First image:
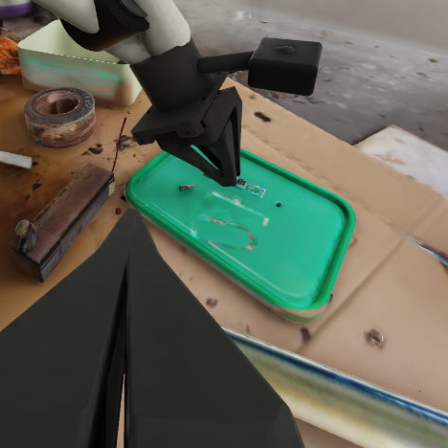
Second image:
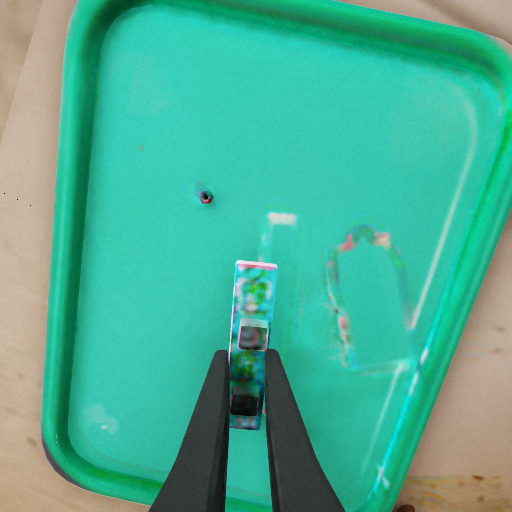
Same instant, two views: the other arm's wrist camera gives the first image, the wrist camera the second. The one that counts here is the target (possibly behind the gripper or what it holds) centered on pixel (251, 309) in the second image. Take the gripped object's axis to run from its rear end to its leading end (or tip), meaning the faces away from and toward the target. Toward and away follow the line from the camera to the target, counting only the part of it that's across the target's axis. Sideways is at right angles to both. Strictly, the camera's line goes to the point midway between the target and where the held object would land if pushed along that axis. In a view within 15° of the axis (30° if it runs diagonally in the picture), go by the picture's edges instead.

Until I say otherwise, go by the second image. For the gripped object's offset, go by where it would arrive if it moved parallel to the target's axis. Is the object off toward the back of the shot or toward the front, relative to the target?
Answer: Toward the back

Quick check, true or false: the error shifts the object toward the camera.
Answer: False

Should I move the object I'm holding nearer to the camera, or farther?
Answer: I should move it nearer.

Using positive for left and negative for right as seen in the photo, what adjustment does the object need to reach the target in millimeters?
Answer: +1.4 mm

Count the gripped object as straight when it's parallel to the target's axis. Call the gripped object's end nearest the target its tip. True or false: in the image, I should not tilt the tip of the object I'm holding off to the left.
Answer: True

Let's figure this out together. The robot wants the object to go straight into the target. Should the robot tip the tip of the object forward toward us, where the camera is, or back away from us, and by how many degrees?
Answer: Back away from us, 4 degrees.
